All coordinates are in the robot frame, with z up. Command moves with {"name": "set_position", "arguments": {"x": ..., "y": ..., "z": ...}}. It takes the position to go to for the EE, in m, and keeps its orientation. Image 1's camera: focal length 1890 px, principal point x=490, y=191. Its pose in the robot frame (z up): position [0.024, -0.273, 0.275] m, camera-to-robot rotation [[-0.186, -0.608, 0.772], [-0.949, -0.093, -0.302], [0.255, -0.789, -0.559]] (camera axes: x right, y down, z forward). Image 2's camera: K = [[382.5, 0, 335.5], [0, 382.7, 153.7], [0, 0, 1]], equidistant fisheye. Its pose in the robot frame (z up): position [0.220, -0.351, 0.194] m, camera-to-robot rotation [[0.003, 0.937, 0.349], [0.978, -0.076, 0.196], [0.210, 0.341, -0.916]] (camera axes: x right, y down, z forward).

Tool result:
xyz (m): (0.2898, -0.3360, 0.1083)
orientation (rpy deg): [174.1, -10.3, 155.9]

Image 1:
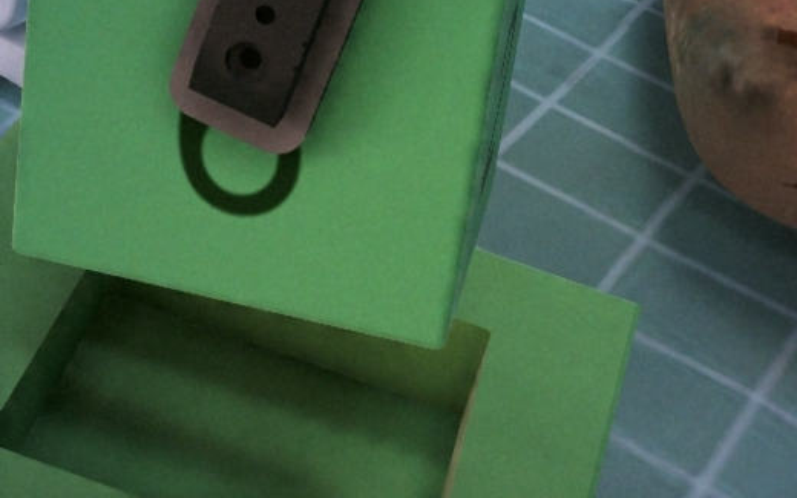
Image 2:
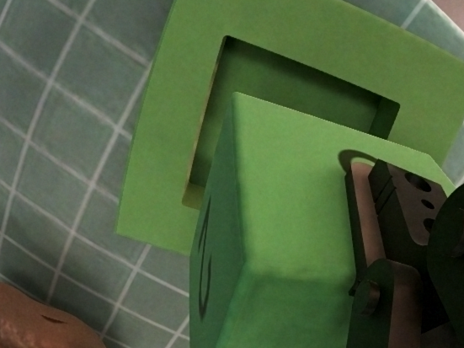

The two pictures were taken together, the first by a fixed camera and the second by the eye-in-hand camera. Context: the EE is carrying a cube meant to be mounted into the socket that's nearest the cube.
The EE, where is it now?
(0.2898, -0.3360, 0.1083)
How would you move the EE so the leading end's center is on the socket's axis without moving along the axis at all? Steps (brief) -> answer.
Now at (0.2898, -0.3360, 0.1083)
Move by (-0.0092, -0.0027, 0.0000)
x: 0.2898 - 0.0092 = 0.2806
y: -0.3360 - 0.0027 = -0.3387
z: 0.1083 + 0.0000 = 0.1083
So: {"name": "set_position", "arguments": {"x": 0.2806, "y": -0.3387, "z": 0.1083}}
